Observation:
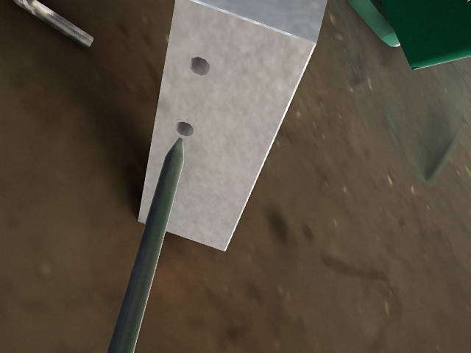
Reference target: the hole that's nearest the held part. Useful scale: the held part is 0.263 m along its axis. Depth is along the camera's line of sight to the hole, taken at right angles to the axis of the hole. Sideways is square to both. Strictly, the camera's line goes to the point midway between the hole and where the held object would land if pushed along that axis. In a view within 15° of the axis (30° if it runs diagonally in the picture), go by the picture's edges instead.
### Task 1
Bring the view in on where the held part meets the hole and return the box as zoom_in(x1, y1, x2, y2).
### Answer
zoom_in(120, 90, 230, 200)
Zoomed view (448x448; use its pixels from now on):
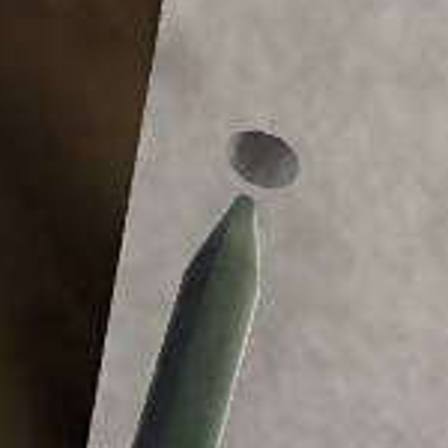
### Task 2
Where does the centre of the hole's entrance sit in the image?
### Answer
(262, 159)
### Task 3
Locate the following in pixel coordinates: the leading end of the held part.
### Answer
(244, 203)
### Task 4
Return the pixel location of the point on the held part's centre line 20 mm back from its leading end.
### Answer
(193, 383)
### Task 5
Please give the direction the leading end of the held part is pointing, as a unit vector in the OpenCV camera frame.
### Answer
[0.12, -0.71, 0.69]
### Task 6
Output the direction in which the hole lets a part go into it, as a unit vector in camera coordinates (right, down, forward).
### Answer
[0.24, -0.73, 0.64]
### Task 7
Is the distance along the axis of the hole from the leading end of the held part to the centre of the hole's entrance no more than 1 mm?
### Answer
no
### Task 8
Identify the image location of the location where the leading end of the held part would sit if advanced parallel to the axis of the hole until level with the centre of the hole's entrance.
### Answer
(271, 141)
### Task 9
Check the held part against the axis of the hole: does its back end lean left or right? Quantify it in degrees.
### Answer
right, 6 deg
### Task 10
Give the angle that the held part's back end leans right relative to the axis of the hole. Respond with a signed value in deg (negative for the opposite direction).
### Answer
6
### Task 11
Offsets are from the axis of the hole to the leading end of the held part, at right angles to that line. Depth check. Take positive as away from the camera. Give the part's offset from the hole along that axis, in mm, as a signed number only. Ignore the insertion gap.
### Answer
-2
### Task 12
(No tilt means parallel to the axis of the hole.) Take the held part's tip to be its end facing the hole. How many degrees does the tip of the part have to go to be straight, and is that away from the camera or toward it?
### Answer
5°, toward the camera
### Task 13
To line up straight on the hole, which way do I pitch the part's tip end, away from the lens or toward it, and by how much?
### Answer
Toward the lens, 5°
